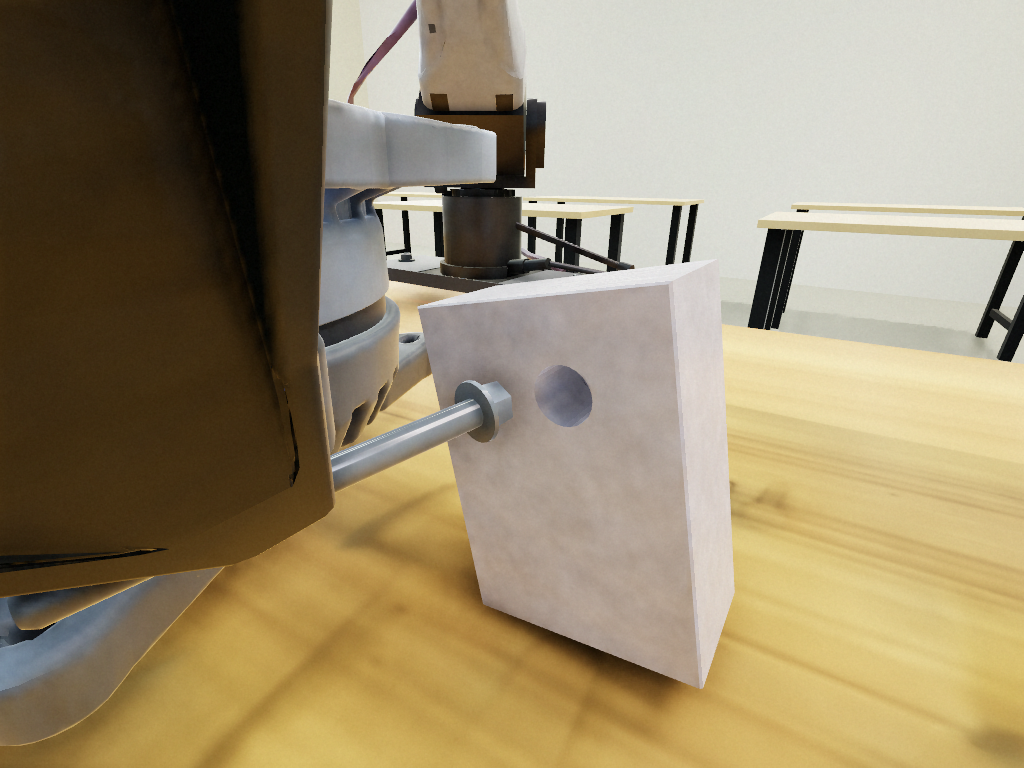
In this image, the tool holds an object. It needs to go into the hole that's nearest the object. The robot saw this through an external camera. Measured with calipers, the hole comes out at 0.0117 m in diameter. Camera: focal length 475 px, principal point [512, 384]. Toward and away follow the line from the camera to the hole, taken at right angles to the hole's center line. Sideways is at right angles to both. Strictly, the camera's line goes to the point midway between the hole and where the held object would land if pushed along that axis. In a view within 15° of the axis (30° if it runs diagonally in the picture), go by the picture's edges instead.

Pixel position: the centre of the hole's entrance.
[562, 396]
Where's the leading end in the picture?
[501, 400]
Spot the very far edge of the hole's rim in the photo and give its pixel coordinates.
[540, 409]
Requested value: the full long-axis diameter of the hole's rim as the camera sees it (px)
66 px
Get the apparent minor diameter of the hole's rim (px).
53 px
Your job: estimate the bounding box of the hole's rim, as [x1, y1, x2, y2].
[534, 364, 592, 427]
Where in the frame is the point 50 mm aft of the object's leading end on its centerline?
[146, 554]
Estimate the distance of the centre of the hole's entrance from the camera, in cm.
8.5 cm
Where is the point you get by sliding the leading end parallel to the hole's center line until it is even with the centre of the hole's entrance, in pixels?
[531, 383]
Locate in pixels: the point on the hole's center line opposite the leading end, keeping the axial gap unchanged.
[534, 415]
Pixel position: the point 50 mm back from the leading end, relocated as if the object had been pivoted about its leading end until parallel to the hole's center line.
[174, 591]
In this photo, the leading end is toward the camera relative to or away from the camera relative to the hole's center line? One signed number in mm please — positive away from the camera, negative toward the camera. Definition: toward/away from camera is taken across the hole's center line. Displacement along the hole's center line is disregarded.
4.4
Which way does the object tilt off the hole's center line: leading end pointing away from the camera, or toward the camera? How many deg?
toward, 11°
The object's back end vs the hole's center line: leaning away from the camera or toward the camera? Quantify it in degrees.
away, 11°
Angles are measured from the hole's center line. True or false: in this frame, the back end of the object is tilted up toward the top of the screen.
True
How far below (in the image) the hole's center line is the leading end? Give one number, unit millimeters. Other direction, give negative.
-5.0
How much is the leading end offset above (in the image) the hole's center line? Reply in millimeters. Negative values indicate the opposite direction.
5.0
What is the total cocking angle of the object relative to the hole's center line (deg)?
12°
